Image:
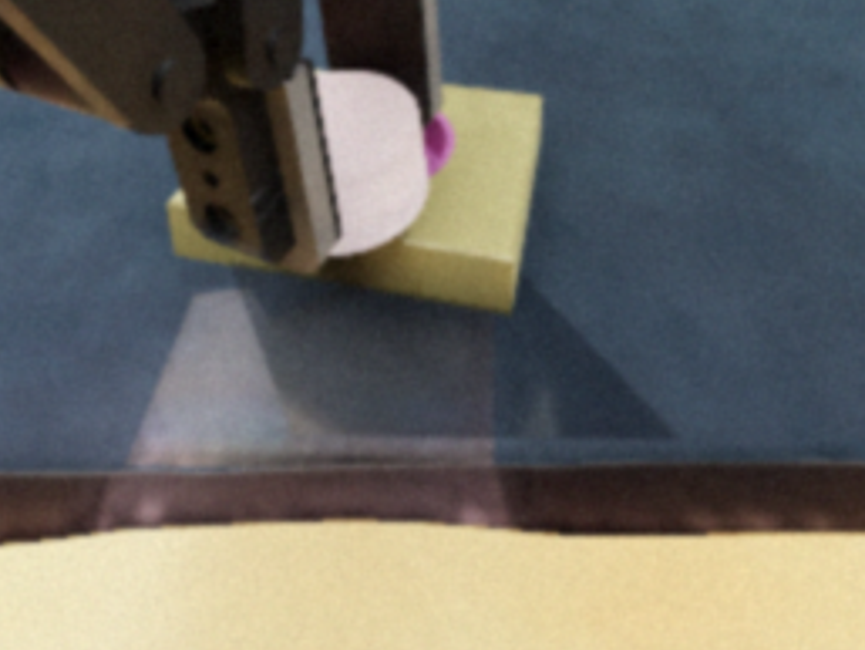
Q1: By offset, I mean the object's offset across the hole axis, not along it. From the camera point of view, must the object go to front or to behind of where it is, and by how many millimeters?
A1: To behind, 21 mm

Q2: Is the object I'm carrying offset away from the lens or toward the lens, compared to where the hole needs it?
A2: It's offset toward the lens.

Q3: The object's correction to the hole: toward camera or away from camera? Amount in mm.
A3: Away from camera, 21 mm.

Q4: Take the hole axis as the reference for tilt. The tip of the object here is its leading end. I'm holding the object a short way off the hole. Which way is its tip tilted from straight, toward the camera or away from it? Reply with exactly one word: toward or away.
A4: away

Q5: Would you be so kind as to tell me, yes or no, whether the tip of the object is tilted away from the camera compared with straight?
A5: Yes

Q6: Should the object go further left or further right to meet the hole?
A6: right

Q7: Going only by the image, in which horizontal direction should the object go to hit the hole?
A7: Rightward

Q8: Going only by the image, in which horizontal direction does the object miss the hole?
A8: Leftward

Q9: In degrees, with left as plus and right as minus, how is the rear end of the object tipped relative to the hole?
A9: +5°
